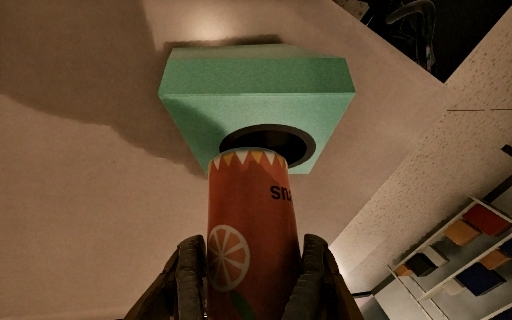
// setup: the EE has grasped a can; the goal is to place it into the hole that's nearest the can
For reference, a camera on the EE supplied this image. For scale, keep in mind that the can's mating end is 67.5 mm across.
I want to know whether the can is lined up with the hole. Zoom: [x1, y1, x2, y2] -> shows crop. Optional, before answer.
[90, 40, 370, 320]
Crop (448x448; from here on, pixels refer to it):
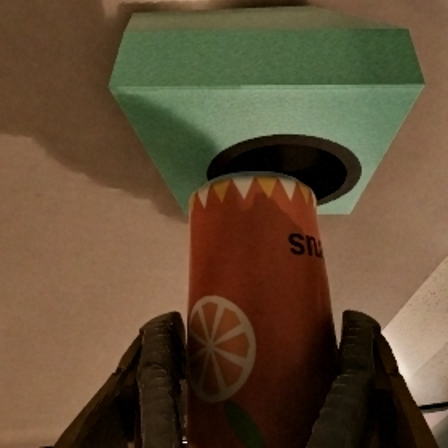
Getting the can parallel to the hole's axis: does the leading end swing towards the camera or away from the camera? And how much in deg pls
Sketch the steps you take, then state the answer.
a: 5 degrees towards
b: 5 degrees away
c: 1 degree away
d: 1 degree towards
If it were straight, the can would be seen about 63° from end-on
It's seen about 68° from end-on
Its rear end leans 68 - 63 = 5° away from the camera, so its leading end points towards the camera
Answer: b
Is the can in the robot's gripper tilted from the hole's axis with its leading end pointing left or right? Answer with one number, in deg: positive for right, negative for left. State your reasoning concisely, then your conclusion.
Leading end at (251, 191)
50 mm back along its center line: (257, 286)
If it were straight, that would be at (249, 285)
The difference has a component of 7.6 px right
At about 2.07 px/mm, that's 7.6 / 2.07 = 3.7 mm
Its rear end leans asin(3.7 / 50) = 4° that way, so its leading end points left
Answer: -4
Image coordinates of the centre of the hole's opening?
(283, 180)
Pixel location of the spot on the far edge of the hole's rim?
(281, 205)
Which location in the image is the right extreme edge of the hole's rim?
(345, 180)
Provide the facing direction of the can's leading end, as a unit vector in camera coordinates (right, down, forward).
[-0.08, -0.92, 0.38]
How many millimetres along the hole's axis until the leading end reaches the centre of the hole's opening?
7.0 mm
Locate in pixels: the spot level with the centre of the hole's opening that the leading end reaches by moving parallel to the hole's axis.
(251, 180)
